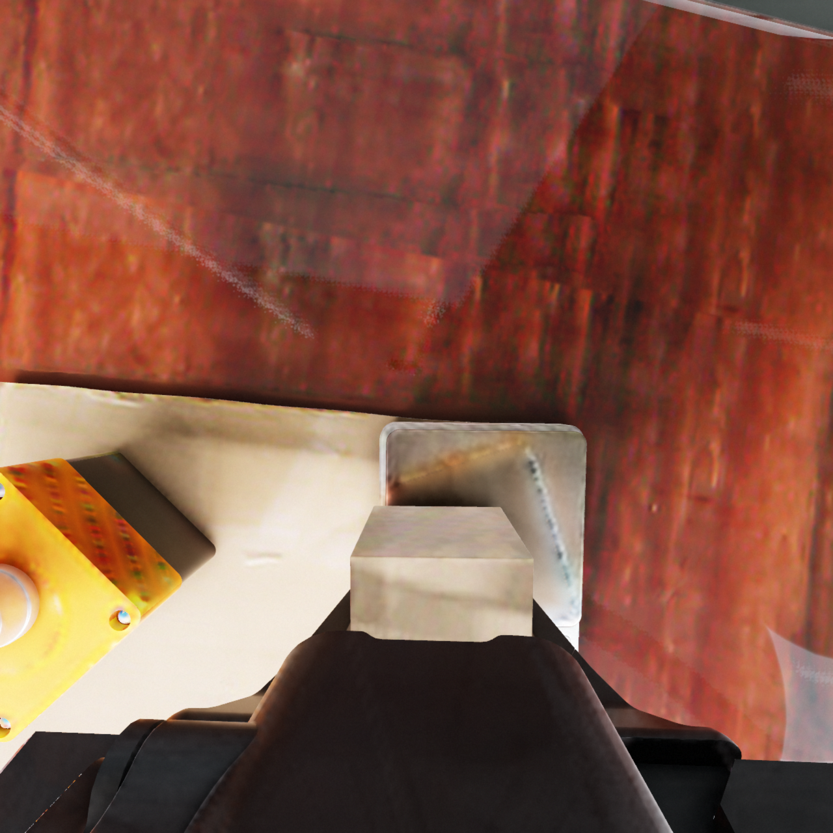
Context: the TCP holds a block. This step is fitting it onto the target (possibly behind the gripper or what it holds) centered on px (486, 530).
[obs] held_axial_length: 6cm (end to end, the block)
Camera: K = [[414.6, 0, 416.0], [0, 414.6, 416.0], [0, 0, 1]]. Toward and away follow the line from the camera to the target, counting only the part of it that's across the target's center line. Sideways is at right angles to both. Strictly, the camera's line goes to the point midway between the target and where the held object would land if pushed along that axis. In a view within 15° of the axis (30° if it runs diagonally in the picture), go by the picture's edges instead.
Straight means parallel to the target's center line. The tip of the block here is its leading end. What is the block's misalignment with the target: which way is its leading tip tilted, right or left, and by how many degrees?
Right, 4.4 degrees
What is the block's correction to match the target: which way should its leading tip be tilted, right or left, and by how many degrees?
Left, 4.4 degrees
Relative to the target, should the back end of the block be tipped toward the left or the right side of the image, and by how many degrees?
Toward the right side, 4.4 degrees
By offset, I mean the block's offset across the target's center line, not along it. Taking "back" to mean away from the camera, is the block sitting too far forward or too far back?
too far back
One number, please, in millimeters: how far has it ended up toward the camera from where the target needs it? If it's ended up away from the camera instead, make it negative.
-2.4 mm
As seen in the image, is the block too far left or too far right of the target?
Too far left
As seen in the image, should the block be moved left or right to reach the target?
Right
